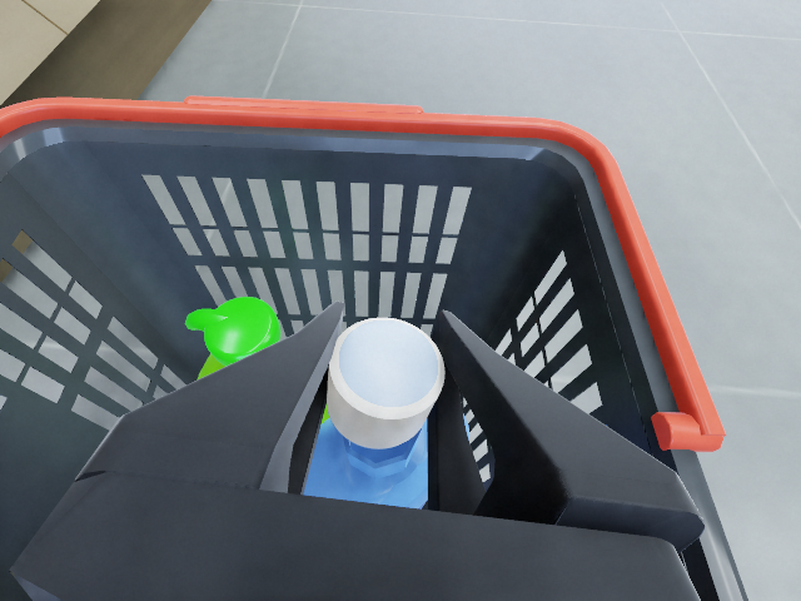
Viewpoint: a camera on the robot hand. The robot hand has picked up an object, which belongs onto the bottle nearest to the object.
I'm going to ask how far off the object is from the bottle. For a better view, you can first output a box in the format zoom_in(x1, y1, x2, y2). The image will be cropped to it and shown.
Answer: zoom_in(280, 290, 510, 520)
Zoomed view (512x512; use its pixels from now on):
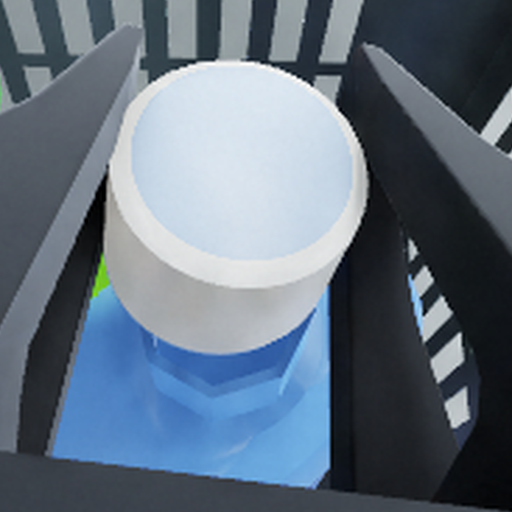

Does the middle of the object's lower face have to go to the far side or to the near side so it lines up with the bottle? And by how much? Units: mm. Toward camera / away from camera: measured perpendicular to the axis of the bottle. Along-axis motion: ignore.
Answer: Near side, 6 mm

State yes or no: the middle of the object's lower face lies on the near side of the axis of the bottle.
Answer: No

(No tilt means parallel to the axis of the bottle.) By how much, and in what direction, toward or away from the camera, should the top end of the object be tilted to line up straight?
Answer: 8° toward the camera

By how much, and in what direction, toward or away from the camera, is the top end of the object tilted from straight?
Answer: 8° away from the camera

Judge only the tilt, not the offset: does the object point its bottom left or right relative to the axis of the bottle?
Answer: Left

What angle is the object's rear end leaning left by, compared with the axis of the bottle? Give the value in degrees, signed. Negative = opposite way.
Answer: -8

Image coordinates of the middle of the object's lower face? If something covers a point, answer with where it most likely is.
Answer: [218, 243]

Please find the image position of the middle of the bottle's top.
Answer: [223, 300]

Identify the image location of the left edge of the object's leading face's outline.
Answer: [102, 239]

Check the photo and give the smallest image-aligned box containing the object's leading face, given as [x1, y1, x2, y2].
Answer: [102, 146, 328, 357]

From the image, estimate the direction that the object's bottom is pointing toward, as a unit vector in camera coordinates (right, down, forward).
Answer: [-0.18, 0.64, 0.75]

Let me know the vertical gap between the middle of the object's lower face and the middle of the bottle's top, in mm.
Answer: 5 mm

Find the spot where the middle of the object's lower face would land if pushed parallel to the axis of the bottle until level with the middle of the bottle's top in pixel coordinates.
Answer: [218, 256]
